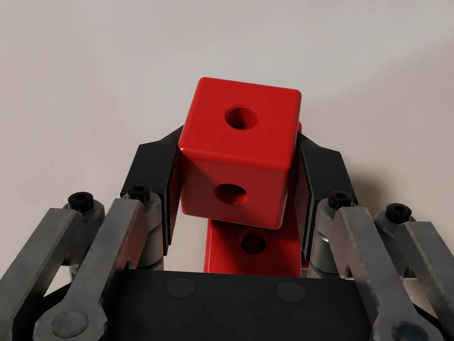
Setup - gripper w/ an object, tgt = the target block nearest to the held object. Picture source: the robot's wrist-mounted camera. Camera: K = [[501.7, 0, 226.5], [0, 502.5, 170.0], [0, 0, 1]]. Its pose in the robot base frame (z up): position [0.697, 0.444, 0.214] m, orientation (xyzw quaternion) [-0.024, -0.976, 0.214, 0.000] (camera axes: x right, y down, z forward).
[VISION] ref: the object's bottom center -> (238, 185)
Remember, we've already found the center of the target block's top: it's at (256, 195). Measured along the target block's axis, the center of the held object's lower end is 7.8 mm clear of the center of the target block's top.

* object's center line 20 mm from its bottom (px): (240, 148)
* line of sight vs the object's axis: 37 degrees
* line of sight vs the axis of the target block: 22 degrees
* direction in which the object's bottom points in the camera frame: [-0.02, 0.63, 0.78]
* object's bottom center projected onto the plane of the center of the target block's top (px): (237, 193)

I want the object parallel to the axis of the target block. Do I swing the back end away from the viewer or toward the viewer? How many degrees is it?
toward, 14 degrees

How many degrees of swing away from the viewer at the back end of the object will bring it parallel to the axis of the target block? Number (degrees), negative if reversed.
-14

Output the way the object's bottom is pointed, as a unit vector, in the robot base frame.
[0.04, 0.24, -0.97]

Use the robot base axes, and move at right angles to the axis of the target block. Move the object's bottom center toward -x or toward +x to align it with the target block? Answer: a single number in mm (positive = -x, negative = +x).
7.0

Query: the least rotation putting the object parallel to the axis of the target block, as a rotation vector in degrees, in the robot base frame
[-14, 2, 0]

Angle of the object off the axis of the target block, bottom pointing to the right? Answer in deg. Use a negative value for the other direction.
-1

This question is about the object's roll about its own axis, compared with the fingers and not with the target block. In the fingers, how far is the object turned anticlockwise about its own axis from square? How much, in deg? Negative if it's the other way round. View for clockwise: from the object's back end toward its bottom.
-8

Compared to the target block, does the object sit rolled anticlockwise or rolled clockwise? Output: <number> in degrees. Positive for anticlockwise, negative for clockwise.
-7

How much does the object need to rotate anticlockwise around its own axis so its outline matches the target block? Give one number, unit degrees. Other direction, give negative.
7
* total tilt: 14 degrees
